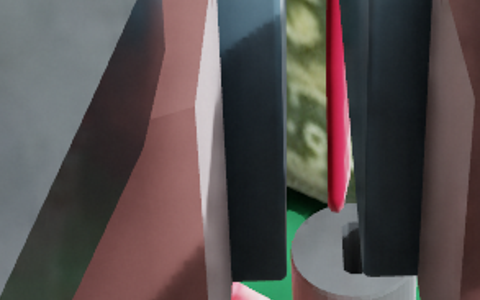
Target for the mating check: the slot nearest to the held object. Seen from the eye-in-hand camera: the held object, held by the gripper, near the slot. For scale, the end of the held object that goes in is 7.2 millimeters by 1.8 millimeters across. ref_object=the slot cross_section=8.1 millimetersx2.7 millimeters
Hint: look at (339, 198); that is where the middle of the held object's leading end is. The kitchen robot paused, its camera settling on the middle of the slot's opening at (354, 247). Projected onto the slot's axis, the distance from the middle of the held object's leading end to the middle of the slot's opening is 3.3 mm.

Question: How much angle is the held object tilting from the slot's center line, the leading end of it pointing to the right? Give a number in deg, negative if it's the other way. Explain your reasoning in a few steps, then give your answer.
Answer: Leading end at (339, 198)
20 mm back along its center line: (339, 49)
If it were straight, that would be at (337, 60)
The difference has a component of 2.1 px to the right
At about 9.24 px/mm, that's 2.1 / 9.24 = 0.2 mm
Its tail end leans asin(0.2 / 20) = 1° that way, so its leading end points to the left
So: -1
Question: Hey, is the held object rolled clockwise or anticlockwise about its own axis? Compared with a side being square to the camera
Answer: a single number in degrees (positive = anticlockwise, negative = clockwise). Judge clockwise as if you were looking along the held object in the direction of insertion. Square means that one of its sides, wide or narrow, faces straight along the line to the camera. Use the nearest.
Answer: -10
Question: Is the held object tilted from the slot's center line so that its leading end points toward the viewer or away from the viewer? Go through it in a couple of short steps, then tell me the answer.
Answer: Leading end at (339, 198)
20 mm back along its center line: (339, 49)
If it were straight, that would be at (337, 60)
The difference has a component of 11.9 px away from the viewer
At about 5.48 px/mm, that's 11.9 / 5.48 = 2.2 mm
Its tail end leans asin(2.2 / 20) = 6° that way, so its leading end points toward the viewer
So: Toward
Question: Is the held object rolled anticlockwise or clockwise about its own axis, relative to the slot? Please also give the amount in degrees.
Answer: 12° clockwise
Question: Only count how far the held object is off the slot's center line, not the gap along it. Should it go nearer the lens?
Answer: Yes
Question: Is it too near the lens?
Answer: No
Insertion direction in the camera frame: [0.01, 0.85, 0.53]
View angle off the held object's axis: 53°
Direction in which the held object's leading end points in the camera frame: [0.00, 0.90, 0.44]
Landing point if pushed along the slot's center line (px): (339, 218)
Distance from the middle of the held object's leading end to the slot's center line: 4.9 mm
